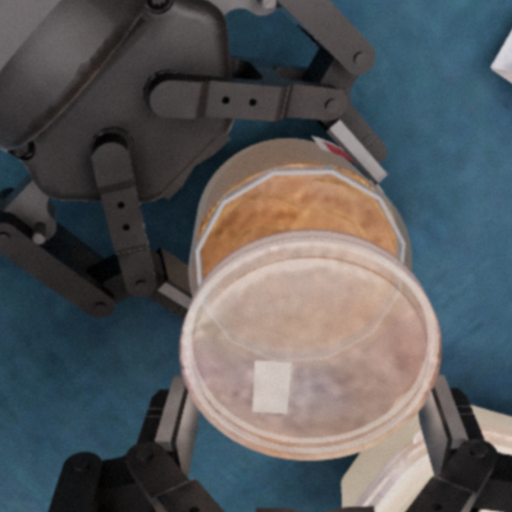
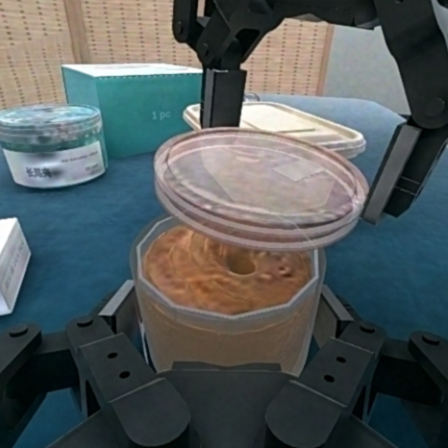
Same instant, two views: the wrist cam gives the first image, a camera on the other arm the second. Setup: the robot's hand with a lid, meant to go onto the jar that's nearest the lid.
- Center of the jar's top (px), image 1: (302, 273)
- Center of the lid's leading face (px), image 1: (310, 347)
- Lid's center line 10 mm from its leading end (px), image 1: (311, 364)
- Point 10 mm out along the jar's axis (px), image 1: (305, 284)
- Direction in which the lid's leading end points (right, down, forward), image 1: [-0.06, -0.35, 0.93]
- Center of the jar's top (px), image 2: (228, 246)
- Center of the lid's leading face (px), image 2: (256, 186)
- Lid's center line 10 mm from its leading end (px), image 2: (260, 165)
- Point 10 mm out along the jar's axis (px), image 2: (228, 227)
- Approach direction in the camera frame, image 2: [-0.03, 0.86, 0.52]
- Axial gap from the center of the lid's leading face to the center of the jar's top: 24 mm
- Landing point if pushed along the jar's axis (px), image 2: (253, 231)
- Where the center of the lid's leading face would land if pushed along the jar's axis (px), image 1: (302, 314)
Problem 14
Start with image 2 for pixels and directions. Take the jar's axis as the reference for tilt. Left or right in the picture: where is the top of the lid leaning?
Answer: Right
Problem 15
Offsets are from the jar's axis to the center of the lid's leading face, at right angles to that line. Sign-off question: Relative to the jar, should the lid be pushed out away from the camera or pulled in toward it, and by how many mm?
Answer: In toward the camera, 13 mm
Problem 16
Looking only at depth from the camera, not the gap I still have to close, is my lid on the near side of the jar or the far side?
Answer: It's on the far side.
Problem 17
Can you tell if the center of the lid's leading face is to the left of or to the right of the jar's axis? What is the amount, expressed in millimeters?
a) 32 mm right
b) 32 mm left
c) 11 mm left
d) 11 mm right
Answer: d
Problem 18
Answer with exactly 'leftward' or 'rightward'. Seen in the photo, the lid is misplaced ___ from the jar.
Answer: rightward
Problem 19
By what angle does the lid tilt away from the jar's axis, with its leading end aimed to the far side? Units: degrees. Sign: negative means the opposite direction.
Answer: 4
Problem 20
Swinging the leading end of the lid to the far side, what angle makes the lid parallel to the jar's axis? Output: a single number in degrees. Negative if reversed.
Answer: -4
